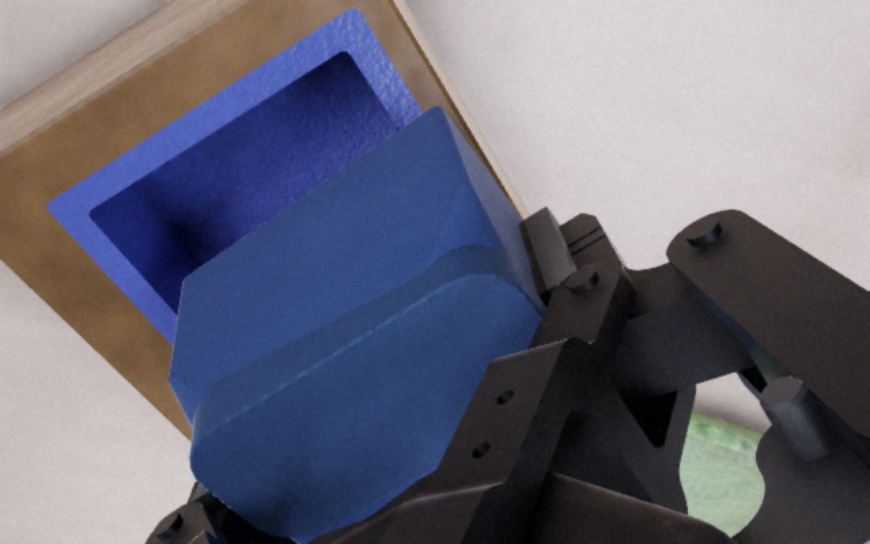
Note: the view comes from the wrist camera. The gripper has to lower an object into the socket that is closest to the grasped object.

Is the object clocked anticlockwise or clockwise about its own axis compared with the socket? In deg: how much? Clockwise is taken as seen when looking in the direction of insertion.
anticlockwise, 4°
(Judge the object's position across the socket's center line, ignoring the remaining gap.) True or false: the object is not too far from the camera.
False
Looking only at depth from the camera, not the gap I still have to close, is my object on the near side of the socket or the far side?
It's on the far side.
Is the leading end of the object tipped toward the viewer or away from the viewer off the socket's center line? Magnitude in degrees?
toward, 1°
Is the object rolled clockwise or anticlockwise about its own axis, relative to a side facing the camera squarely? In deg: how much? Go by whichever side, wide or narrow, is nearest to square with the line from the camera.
anticlockwise, 26°
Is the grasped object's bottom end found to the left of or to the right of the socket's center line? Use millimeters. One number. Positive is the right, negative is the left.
19
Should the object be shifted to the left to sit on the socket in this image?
Yes
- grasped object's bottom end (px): [395, 302]
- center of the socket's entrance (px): [301, 252]
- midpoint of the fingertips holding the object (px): [411, 343]
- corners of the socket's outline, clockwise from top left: [76, 213], [347, 48], [501, 287], [266, 414]
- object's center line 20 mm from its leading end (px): [406, 361]
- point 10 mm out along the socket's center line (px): [302, 277]
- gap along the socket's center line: 14 mm
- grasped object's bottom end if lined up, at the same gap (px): [302, 287]
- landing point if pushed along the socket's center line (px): [389, 267]
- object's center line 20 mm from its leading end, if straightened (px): [405, 360]
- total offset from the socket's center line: 20 mm
